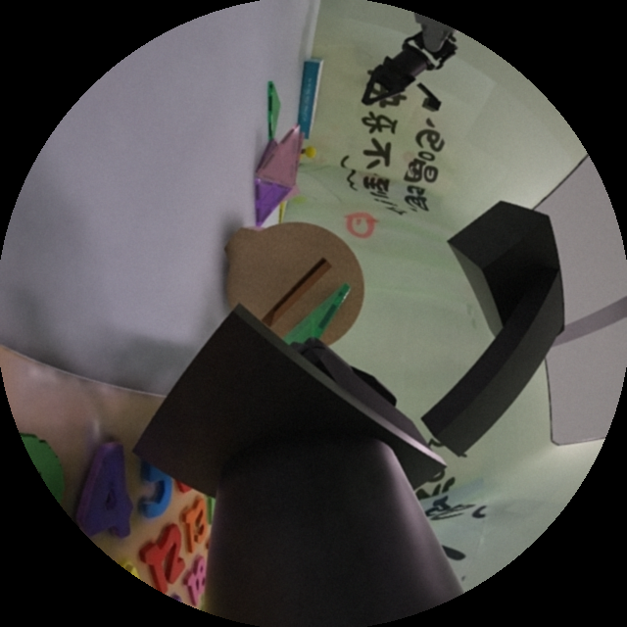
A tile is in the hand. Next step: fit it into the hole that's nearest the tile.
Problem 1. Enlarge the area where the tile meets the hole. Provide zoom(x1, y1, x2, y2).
zoom(230, 210, 420, 400)
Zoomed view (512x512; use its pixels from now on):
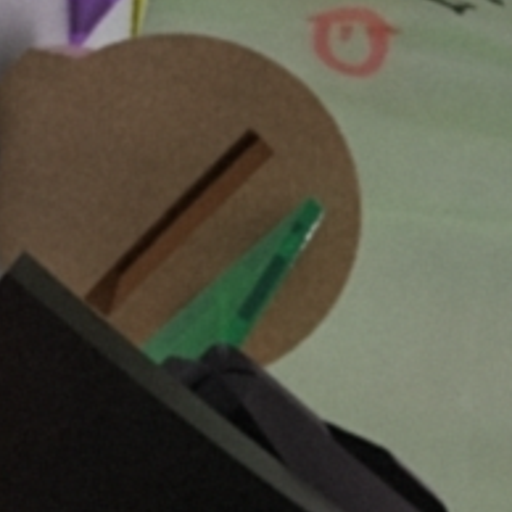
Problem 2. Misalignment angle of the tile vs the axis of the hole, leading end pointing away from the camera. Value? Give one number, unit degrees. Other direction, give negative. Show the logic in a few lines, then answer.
If it were straight, the tile would be seen about 24° from end-on
It's seen about 26° from end-on
Its tail end leans 26 - 24 = 2° away from the camera, so its leading end points toward the camera
Answer: -2
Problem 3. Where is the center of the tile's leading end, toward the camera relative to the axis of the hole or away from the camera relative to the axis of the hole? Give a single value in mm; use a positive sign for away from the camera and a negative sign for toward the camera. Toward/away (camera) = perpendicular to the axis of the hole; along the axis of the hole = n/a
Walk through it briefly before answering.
Leading end at (226, 281), hole at (173, 228)
Gap along the axis ≈ 13.1 mm
Pushed straight in, it lands at (225, 264)
Its miss has a component of 35.4 px away from the camera
Scale that way ≈ 3.02 px/mm
Offset = 35.4 / 3.02 = 11.7 mm
Answer: 11.7
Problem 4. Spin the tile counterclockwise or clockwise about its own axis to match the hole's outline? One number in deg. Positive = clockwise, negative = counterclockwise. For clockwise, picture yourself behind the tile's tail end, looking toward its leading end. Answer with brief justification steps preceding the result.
Across its leading end, its midline runs from (147, 350) to (316, 202)
Matched to the hole, that would run from (148, 351) to (315, 201)
So it's rolled about 1° clockwise
Answer: -1
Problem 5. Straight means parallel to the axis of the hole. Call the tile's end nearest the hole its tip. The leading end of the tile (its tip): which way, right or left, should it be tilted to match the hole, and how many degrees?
Left, 2°
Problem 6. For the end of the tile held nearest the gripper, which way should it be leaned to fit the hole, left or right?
right
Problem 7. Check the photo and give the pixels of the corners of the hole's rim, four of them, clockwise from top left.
(250, 127), (275, 152), (106, 318), (82, 298)
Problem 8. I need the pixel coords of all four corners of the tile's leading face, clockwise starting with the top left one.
(141, 345), (309, 196), (322, 209), (154, 356)
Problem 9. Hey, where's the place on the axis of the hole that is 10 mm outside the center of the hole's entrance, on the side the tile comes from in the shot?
(171, 239)
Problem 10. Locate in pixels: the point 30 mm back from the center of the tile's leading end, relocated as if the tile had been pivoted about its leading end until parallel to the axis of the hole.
(230, 329)
